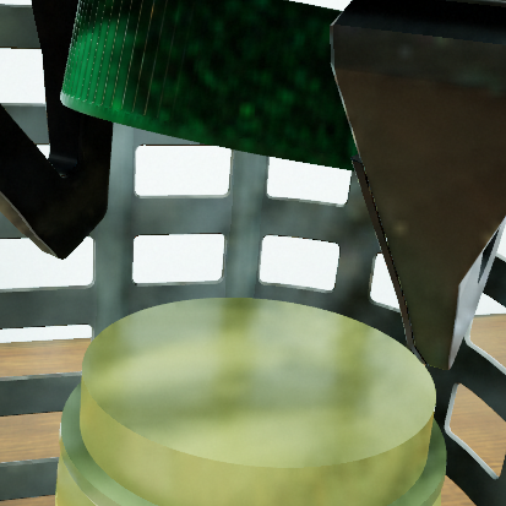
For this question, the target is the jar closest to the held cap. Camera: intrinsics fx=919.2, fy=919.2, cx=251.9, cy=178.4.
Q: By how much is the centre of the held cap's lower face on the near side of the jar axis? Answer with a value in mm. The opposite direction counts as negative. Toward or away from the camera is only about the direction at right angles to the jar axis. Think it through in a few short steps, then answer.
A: Lower end at (266, 137), jar at (259, 365)
Gap along the axis ≈ 38.5 mm
Pushed straight on, it lands at (250, 352)
Its miss has a component of 12.4 px to the far side
Scale that way ≈ 2.64 px/mm
Offset = 12.4 / 2.64 = 4.7 mm
=> -4.7
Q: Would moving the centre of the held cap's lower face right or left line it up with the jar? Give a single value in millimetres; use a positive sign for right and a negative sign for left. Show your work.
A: Lower end at (266, 137), jar at (259, 365)
Gap along the axis ≈ 38.5 mm
Pushed straight on, it lands at (250, 352)
Its miss has a component of 10.6 px left
Scale that way ≈ 5.8 px/mm
Offset = 10.6 / 5.8 = 1.8 mm
=> 1.8
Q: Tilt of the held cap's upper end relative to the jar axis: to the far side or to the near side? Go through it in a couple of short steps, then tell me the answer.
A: If it were straight, the held cap would be seen about 77° from end-on
It's seen about 86° from end-on
Its upper end leans 86 - 77 = 9° to the far side, so its lower end points to the near side
=> Far side
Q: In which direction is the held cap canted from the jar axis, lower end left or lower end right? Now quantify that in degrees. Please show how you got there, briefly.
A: Lower end at (266, 137)
20 mm back along its center line: (290, 15)
If it were straight, that would be at (276, 14)
The difference has a component of 13.5 px right
At about 6.27 px/mm, that's 13.5 / 6.27 = 2.2 mm
Its upper end leans asin(2.2 / 20) = 6° that way, so its lower end points left
=> 6° left
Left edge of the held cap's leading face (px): (65, 99)
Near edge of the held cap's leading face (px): (268, 156)
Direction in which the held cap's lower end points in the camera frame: [-0.18, 0.98, 0.12]
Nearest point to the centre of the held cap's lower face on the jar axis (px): (277, 145)
